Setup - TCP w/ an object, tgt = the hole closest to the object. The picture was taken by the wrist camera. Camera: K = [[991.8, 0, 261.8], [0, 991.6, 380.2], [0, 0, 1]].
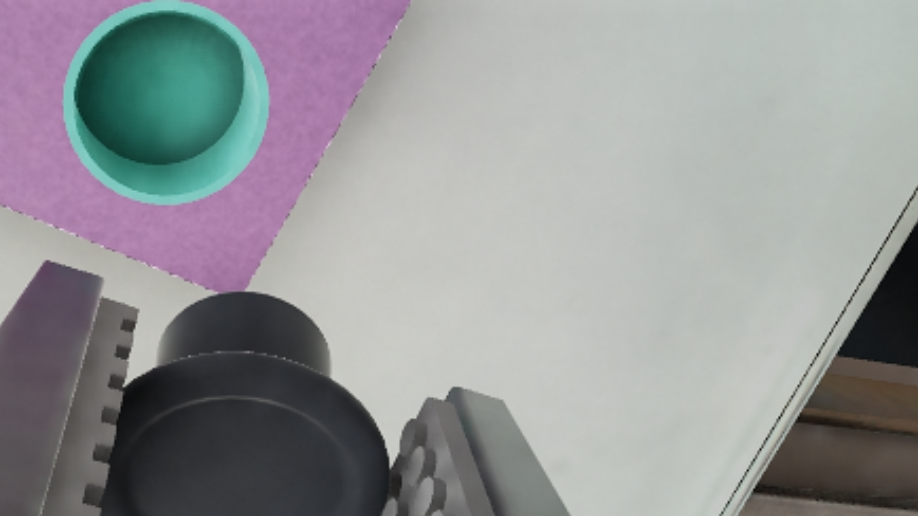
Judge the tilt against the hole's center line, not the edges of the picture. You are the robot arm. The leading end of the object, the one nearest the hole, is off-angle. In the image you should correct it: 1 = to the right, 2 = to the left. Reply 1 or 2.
2

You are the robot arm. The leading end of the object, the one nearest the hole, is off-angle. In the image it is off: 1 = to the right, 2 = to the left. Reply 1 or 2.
1

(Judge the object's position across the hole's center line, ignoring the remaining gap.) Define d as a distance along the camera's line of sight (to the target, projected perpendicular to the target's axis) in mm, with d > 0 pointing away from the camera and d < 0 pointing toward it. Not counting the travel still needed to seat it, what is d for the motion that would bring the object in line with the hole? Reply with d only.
-14.8

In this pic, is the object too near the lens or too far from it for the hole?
Too far

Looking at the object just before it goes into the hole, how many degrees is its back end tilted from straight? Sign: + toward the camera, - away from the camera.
-2°
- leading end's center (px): (243, 362)
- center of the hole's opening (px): (168, 108)
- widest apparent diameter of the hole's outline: 186 px
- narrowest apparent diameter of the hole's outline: 183 px
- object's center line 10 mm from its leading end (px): (239, 432)
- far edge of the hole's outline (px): (194, 191)
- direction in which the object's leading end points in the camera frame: [0.02, -0.62, 0.79]
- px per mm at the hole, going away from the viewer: 8.9
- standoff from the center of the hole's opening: 31.3 mm
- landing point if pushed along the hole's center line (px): (200, 226)
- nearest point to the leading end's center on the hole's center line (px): (205, 220)
